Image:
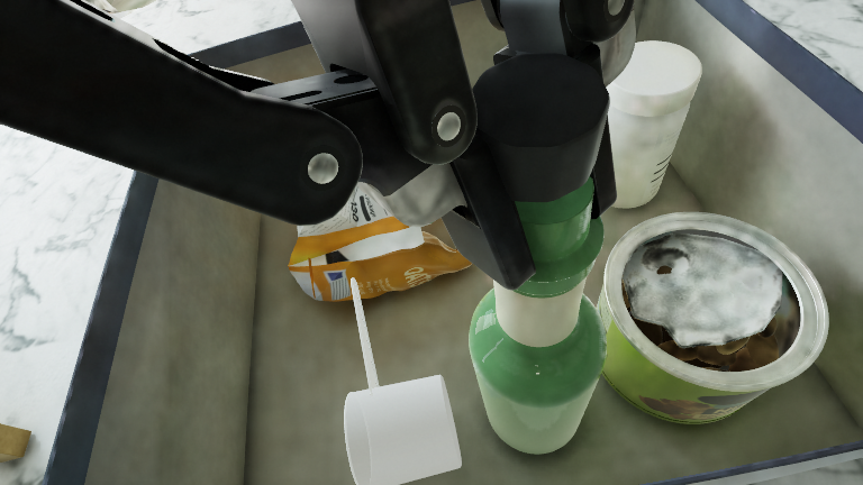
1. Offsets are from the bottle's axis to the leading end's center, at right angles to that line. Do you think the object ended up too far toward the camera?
Yes
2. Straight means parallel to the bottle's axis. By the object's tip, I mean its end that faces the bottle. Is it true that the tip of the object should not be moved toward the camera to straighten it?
No
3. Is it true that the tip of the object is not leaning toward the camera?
Yes
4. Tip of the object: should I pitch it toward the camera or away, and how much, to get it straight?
Toward, 4°
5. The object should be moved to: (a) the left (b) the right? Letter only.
b
